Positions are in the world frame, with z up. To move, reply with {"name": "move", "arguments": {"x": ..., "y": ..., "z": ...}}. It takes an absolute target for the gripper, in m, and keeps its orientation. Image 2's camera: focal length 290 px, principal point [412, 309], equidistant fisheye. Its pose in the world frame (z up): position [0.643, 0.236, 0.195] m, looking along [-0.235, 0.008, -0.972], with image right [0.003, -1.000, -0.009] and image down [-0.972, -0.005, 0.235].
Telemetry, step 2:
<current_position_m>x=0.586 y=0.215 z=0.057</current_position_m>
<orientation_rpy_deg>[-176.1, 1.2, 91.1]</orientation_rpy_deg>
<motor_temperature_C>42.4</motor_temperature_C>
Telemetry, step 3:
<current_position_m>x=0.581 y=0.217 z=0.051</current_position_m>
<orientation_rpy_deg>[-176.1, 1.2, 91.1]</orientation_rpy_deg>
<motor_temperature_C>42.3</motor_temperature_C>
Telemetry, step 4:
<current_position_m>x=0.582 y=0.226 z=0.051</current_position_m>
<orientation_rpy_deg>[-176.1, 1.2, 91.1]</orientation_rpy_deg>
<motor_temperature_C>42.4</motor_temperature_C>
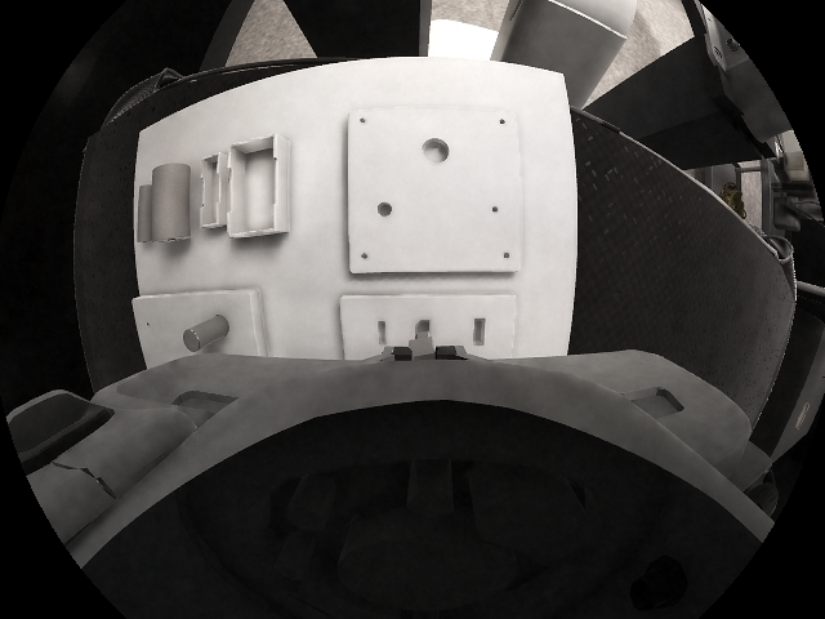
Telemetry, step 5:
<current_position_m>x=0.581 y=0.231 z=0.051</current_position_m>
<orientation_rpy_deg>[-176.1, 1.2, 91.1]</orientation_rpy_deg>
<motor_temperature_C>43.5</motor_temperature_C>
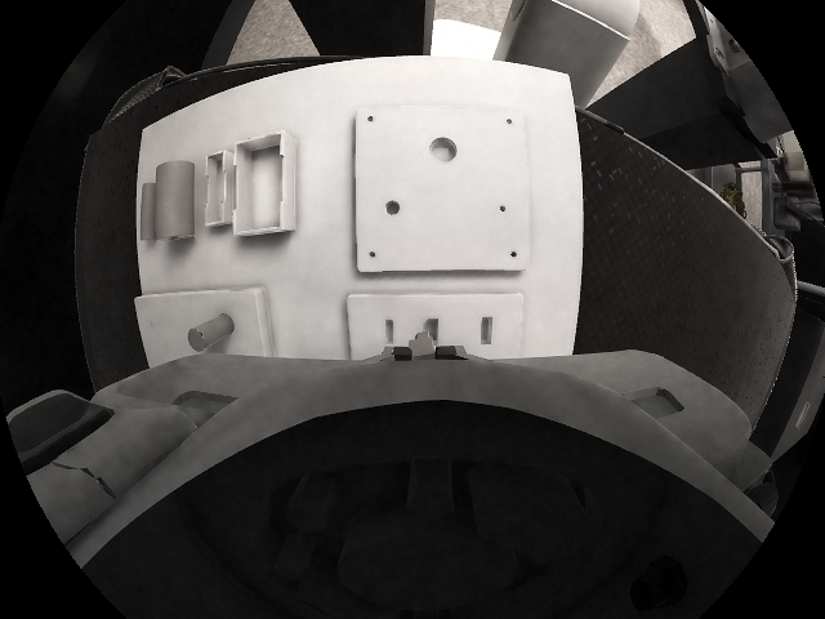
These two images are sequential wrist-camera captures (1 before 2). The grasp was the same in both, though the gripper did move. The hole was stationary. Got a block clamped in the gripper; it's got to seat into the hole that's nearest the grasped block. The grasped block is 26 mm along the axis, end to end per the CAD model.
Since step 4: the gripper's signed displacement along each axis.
x=-0.001 y=0.005 z=0.000
